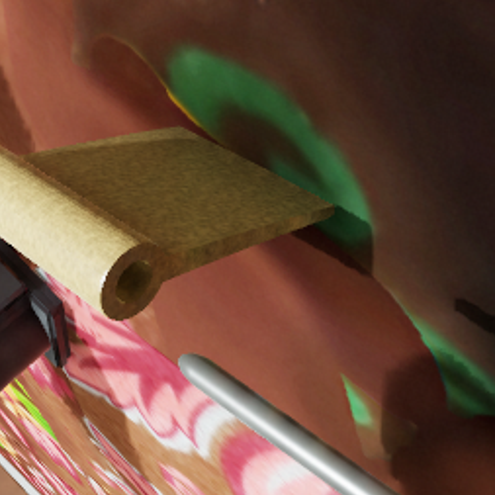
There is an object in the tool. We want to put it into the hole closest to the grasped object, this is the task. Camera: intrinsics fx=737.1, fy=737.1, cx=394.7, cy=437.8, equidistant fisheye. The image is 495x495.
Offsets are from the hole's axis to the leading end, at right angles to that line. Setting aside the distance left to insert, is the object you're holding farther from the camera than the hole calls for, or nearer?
Nearer
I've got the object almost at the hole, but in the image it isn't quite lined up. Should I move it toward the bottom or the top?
top
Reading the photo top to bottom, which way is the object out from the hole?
Toward the bottom
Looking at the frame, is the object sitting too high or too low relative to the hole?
Too low
